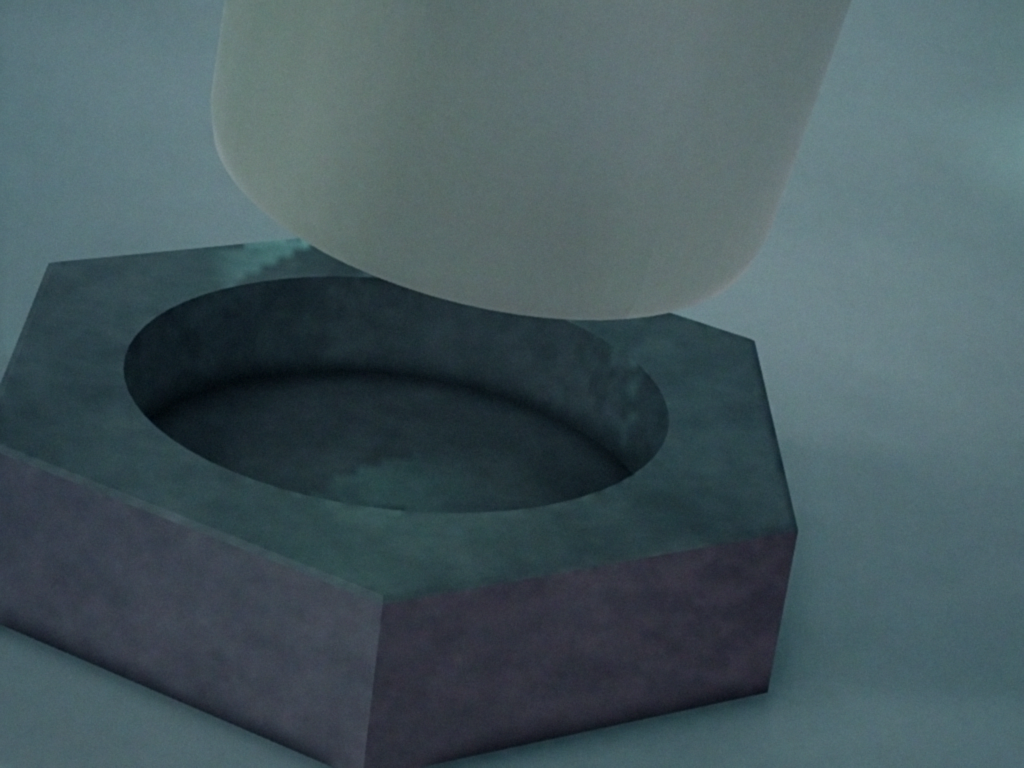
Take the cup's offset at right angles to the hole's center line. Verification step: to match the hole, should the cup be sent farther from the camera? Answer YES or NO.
YES
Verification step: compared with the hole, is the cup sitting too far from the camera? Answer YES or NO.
NO
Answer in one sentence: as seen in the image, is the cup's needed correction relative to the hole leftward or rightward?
Its needed correction is leftward.
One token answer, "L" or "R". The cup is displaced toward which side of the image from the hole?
R
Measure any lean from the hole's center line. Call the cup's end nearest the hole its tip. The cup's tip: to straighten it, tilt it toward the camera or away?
Toward, by 6°.
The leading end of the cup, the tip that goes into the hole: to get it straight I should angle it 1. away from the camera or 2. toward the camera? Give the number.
2
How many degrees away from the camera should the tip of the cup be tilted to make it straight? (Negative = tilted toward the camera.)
-6°
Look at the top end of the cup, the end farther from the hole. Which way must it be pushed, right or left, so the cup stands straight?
Left
